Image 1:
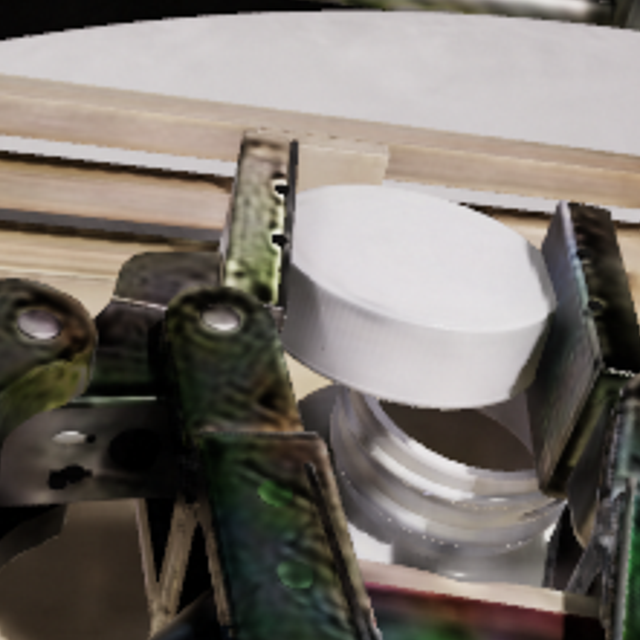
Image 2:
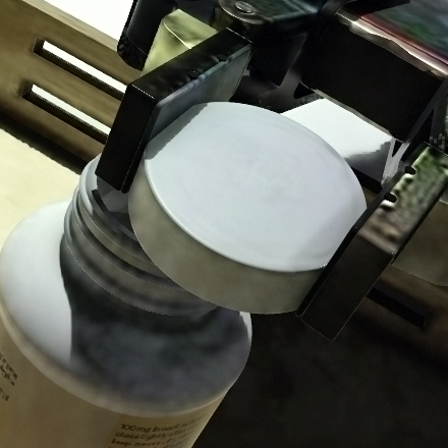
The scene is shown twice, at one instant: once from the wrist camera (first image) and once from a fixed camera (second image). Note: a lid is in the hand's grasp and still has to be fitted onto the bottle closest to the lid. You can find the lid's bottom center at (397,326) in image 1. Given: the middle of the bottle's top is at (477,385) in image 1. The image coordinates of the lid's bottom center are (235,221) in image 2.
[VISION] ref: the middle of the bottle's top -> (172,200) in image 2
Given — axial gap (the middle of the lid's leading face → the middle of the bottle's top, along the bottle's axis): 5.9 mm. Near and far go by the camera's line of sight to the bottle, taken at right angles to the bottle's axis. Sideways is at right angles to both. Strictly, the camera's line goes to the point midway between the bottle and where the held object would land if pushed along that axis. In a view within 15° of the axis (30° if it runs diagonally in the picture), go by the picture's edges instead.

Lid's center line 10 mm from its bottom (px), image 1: (415,261)
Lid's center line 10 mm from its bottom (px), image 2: (253,184)
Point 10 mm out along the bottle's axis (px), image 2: (192,160)
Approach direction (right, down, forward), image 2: [-0.29, 0.77, 0.57]
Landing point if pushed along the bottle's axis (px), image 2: (222,244)
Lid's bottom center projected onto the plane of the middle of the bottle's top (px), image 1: (387,357)
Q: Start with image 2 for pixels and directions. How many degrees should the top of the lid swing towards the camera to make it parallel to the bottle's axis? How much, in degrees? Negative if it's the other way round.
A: -11
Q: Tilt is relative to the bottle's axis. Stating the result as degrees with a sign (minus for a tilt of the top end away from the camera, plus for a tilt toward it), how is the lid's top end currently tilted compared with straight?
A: +11°
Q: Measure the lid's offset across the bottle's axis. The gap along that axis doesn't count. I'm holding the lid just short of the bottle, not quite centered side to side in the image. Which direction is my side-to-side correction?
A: Leftward.
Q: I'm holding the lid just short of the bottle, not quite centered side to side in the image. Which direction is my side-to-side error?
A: Rightward.
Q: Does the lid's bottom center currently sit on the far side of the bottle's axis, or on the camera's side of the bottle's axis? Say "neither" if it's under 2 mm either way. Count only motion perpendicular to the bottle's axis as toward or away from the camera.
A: Camera's side
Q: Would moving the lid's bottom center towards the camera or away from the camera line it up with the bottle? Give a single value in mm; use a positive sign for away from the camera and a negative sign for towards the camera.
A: 5
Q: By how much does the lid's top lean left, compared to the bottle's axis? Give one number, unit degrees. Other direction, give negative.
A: 3
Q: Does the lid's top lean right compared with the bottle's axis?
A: No
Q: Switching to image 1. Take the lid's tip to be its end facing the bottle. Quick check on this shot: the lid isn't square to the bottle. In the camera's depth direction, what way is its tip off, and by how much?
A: Toward the camera, 11°
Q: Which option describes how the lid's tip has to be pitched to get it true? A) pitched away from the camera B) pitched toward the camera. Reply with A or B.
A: A
